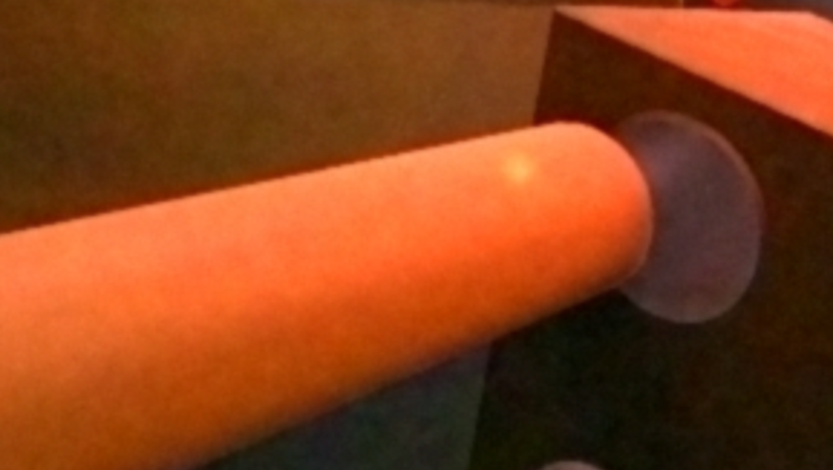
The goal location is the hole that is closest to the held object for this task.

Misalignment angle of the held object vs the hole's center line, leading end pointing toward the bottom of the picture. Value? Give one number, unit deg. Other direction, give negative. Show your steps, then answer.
Leading end at [598, 201]
30 mm back along its center line: [238, 319]
If it were straight, that would be at [241, 286]
The difference has a component of 31.0 px toward the bottom of the picture
At about 17.15 px/mm, that's 31.0 / 17.15 = 1.8 mm
Its back end leans asin(1.8 / 30) = 3° that way, so its leading end points toward the top of the picture
So: -3
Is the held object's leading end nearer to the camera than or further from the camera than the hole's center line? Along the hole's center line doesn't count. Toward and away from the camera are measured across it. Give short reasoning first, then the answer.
Leading end at [598, 201], hole at [670, 223]
Gap along the axis ≈ 1.5 mm
Pushed straight in, it lands at [610, 198]
Its miss has a component of 50.5 px further from the camera
Scale that way ≈ 8.96 px/mm
Offset = 50.5 / 8.96 = 5.6 mm
So: Further
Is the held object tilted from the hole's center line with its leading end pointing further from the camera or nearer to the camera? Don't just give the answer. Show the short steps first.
If it were straight, the held object would be seen about 43° from end-on
It's seen about 46° from end-on
Its back end leans 46 - 43 = 3° further from the camera, so its leading end points nearer to the camera
So: Nearer
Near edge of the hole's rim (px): [754, 202]
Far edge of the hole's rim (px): [593, 243]
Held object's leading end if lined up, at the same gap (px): [659, 226]
